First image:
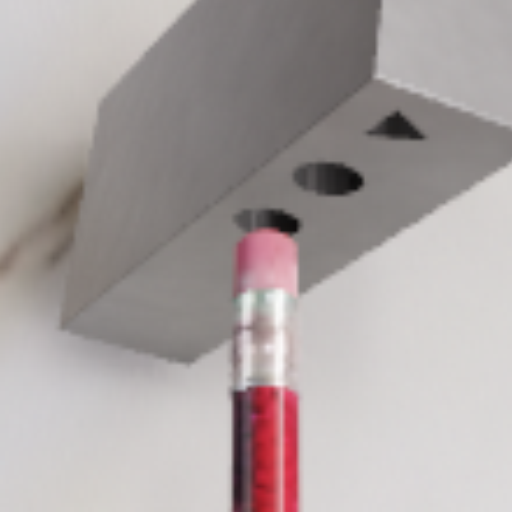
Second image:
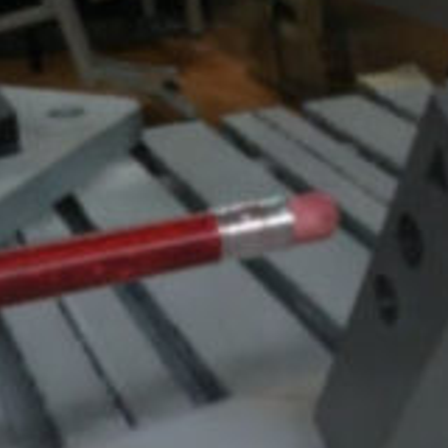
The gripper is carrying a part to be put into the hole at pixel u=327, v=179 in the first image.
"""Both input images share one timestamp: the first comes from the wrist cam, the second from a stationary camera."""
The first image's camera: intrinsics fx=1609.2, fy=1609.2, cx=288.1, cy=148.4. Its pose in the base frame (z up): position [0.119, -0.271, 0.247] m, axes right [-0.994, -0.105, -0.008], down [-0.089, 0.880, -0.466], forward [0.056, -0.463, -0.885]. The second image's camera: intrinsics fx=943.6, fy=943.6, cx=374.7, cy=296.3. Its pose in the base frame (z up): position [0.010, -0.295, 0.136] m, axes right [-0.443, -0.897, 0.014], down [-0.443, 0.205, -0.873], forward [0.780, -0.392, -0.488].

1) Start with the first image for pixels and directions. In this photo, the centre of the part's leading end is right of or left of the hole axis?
Left
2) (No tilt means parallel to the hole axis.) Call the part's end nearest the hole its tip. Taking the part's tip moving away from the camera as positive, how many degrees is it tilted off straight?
3°
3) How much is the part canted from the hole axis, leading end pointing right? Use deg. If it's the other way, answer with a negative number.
-6
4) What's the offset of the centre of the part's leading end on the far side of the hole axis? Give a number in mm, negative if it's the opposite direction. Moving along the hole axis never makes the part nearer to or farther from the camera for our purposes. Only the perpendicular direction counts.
-4
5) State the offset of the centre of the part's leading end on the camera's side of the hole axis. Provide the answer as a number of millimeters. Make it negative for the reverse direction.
4
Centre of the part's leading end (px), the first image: (266,241)
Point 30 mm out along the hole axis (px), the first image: (302,415)
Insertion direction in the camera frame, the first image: [0.11, -0.88, 0.46]
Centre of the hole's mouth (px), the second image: (409,241)
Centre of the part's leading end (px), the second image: (328,214)
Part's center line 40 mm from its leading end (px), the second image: (66,266)
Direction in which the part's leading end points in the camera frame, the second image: [0.84, -0.21, 0.50]
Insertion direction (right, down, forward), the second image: [0.90, -0.21, 0.39]
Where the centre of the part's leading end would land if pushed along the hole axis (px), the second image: (391,202)
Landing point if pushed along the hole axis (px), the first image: (276,159)
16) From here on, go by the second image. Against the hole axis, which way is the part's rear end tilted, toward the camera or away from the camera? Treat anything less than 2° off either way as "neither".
Toward
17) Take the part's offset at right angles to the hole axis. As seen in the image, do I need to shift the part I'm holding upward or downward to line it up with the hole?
downward
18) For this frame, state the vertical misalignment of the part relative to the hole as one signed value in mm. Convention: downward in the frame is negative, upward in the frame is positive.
+6 mm
